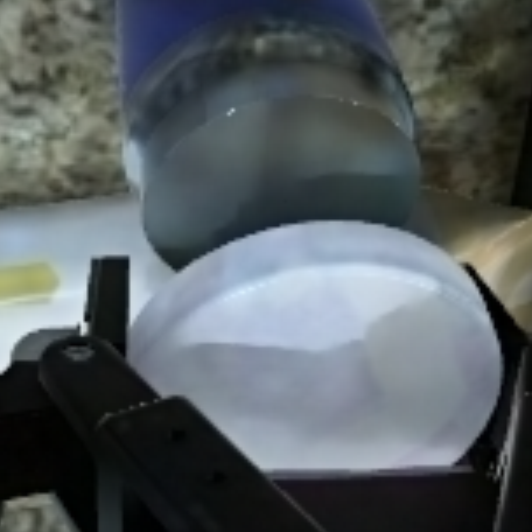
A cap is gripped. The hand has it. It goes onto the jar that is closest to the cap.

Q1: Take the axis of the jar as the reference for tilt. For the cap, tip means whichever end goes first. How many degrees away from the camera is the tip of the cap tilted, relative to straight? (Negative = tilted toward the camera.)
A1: 12°
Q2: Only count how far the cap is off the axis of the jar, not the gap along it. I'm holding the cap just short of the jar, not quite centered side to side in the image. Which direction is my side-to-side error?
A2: Leftward.
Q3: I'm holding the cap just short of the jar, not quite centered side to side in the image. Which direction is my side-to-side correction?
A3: Rightward.
